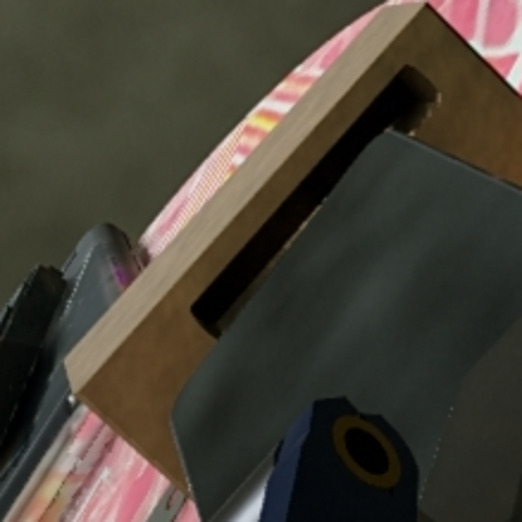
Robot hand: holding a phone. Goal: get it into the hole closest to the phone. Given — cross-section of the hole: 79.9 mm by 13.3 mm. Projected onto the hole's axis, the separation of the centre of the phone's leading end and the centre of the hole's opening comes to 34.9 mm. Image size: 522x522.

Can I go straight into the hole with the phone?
Not yet. Swing the phone's rear end 2 degrees to the right and 4 degrees toward the top of the picture, pivoting on its leading end. Turn it 5 degrees clockwise, as seen from its rear end. Shift the phone 15.1 mm to the right and 11.4 mm toward the top of the picture. Then push it straight in.

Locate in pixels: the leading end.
(290, 274)

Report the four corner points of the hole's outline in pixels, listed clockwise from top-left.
(408, 59), (446, 96), (226, 349), (185, 312)

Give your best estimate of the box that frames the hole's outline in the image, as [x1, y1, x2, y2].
[185, 59, 446, 349]

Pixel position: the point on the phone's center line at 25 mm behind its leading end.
(313, 302)

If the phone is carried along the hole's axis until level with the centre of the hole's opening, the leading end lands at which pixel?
(257, 251)
